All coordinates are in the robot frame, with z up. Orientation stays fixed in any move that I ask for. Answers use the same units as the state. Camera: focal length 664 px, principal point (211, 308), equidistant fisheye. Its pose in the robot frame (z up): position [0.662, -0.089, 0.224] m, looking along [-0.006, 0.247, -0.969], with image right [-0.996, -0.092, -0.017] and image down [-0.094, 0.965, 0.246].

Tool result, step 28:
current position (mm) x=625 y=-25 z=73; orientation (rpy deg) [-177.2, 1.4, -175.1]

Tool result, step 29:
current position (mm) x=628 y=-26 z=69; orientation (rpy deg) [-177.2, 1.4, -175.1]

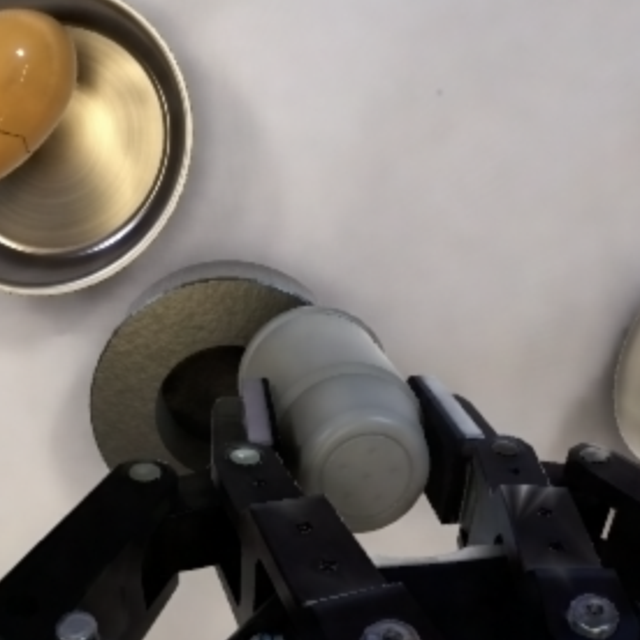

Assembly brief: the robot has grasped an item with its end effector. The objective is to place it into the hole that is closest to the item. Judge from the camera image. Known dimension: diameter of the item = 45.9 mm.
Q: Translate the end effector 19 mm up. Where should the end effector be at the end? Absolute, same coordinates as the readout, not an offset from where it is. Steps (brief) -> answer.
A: Now at x=628 y=-26 z=69
Move by x=0 y=0 z=19
x: 628 + 0 = 628
y: -26 + 0 = -26
z: 69 + 19 = 88
Answer: x=628 y=-26 z=88
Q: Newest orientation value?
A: [-177.2, 1.4, -175.1]
